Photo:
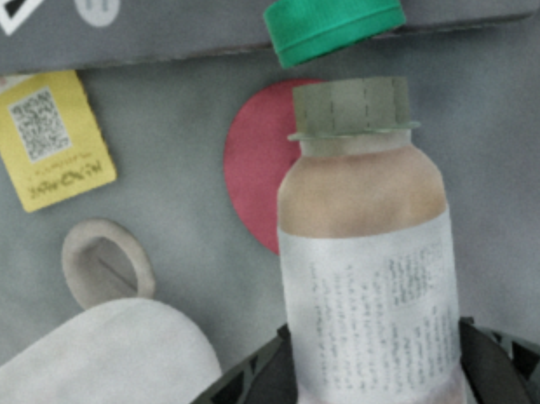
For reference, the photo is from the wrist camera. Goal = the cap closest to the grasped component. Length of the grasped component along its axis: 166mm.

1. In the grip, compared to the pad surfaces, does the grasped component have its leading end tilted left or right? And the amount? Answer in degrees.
Left, 1°
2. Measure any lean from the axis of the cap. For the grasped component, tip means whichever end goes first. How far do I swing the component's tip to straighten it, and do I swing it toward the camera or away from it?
7°, toward the camera
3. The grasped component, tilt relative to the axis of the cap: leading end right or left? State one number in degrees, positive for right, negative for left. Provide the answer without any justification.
+15
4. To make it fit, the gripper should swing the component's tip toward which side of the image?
Left
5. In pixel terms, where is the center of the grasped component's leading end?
(350, 82)
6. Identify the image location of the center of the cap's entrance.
(345, 46)
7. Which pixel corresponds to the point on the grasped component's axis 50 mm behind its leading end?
(367, 241)
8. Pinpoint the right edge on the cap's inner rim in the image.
(396, 26)
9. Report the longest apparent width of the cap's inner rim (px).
110 px
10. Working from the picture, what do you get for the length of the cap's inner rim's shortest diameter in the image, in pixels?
3 px
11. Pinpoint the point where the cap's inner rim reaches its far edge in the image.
(345, 47)
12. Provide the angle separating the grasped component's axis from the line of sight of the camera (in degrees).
87°
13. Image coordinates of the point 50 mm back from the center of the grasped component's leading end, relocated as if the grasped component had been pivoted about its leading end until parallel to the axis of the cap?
(405, 224)
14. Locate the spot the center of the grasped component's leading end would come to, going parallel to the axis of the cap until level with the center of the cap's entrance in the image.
(337, 49)
